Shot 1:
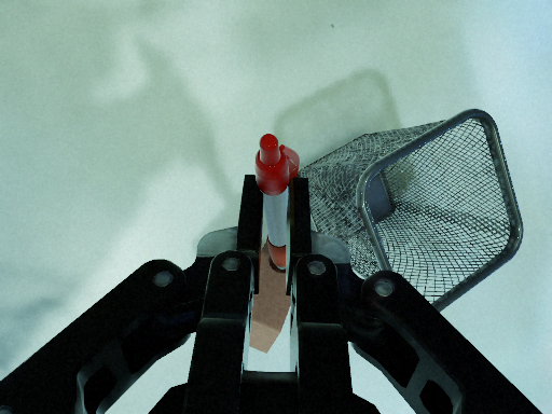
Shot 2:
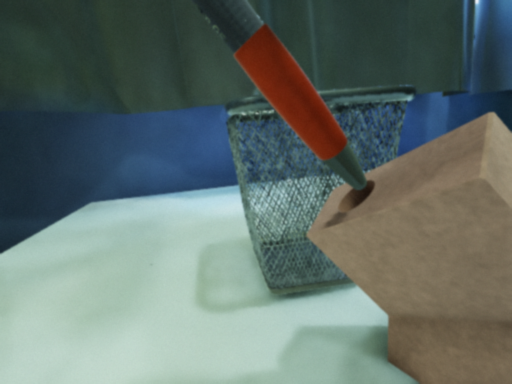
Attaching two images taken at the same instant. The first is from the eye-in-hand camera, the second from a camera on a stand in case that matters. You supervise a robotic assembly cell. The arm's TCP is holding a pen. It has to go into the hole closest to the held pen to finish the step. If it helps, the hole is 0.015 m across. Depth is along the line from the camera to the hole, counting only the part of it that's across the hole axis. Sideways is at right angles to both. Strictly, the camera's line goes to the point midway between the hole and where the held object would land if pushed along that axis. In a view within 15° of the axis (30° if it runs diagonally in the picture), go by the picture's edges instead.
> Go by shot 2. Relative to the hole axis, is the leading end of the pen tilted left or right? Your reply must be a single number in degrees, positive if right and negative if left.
-5
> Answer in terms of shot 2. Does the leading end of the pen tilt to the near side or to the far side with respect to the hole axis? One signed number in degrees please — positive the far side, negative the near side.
15
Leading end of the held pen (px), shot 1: [282, 265]
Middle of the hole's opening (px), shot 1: [281, 261]
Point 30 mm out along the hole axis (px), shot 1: [292, 237]
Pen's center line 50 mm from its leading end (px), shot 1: [279, 239]
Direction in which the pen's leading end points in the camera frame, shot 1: [0.04, 0.36, 0.93]
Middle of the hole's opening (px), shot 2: [355, 196]
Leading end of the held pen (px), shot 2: [361, 185]
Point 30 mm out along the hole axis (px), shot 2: [293, 132]
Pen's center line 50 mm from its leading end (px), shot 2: [262, 57]
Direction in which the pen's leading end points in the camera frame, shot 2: [0.65, 0.65, 0.38]
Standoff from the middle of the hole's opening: 1.9 mm
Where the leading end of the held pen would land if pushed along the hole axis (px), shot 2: [365, 189]
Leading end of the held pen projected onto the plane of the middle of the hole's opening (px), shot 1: [281, 267]
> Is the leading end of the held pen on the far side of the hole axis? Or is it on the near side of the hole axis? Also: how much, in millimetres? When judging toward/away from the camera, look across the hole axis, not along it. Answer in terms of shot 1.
Near side, 3.6 mm
